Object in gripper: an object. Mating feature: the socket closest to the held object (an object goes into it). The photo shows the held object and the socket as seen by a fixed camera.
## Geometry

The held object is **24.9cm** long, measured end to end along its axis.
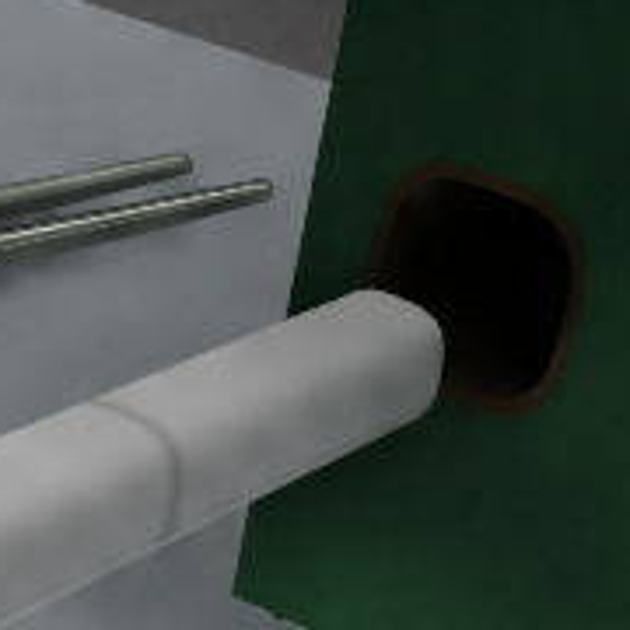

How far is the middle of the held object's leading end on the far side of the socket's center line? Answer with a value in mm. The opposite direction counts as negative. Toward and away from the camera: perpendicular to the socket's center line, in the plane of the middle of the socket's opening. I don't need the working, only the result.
4.0
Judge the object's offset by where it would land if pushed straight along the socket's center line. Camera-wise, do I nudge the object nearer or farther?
nearer
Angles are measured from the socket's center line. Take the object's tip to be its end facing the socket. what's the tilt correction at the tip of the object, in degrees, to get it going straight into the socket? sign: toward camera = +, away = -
-2°
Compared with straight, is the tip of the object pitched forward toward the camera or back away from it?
The tip is pitched forward toward the camera.
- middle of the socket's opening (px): [471, 289]
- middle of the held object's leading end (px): [395, 351]
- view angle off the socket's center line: 30°
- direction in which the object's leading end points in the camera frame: [0.48, -0.33, 0.81]
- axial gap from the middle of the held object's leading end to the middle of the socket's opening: 3.8 mm
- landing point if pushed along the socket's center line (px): [427, 337]
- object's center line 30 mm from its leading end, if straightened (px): [87, 484]
